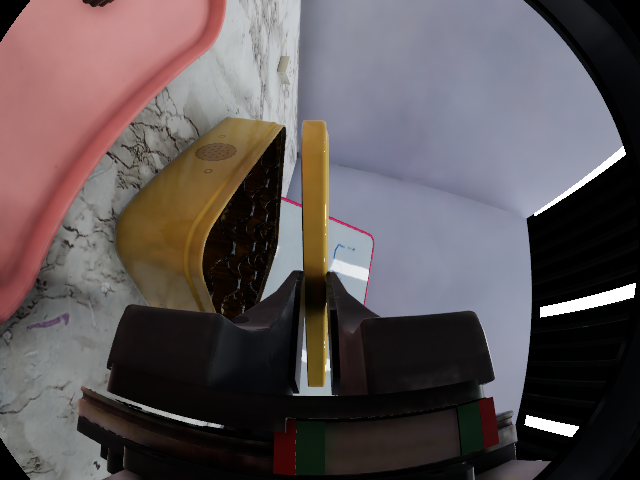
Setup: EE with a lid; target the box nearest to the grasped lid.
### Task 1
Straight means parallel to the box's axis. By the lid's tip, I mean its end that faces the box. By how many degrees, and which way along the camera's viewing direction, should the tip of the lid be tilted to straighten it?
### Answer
2° toward the camera

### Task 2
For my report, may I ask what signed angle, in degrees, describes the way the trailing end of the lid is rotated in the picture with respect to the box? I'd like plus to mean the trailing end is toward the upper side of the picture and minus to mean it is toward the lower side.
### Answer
+11°

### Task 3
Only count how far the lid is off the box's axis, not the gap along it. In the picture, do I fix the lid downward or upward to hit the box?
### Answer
Fix it downward in the picture.

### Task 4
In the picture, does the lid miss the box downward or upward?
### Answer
It misses upward in the picture.
